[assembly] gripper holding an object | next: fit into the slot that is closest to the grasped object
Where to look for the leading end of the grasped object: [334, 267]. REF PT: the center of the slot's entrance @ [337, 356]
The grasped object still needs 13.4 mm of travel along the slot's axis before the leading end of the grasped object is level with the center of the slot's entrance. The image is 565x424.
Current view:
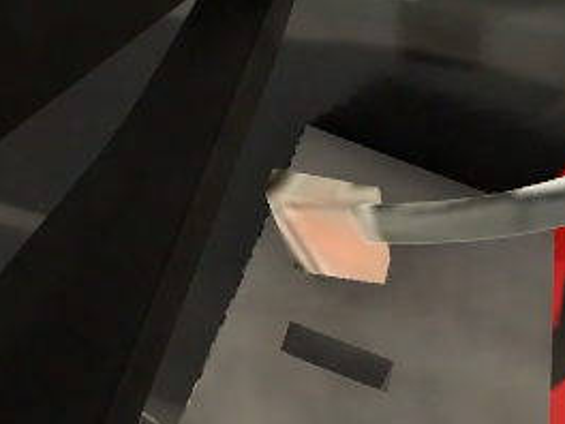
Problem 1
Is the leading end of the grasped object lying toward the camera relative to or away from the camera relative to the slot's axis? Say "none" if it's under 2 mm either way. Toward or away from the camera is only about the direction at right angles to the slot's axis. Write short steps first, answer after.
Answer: Leading end at [334, 267], slot at [337, 356]
Gap along the axis ≈ 13.4 mm
Pushed straight in, it lands at [313, 319]
Its miss has a component of 22.4 px away from the camera
Scale that way ≈ 5.82 px/mm
Offset = 22.4 / 5.82 = 3.8 mm
=> away
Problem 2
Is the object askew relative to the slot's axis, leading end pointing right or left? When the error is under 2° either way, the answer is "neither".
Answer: right
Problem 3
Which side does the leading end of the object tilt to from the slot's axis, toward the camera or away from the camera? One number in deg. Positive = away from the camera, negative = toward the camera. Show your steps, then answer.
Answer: Leading end at [334, 267]
50 mm back along its center line: [341, 34]
If it were straight, that would be at [434, 19]
The difference has a component of 41.3 px toward the camera
At about 4.92 px/mm, that's 41.3 / 4.92 = 8.4 mm
Its tail end leans asin(8.4 / 50) = 10° that way, so its leading end points away from the camera
=> 10
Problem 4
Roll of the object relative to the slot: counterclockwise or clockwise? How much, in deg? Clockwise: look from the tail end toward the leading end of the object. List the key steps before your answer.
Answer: Across its leading end, its midline runs from [295, 258] to [374, 276]
Matched to the slot, that would run from [295, 257] to [374, 277]
So it's rolled about 1° counterclockwise
=> counterclockwise, 1°
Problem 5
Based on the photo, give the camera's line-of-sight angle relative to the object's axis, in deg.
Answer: 31°
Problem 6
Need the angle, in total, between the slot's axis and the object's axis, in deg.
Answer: 15°
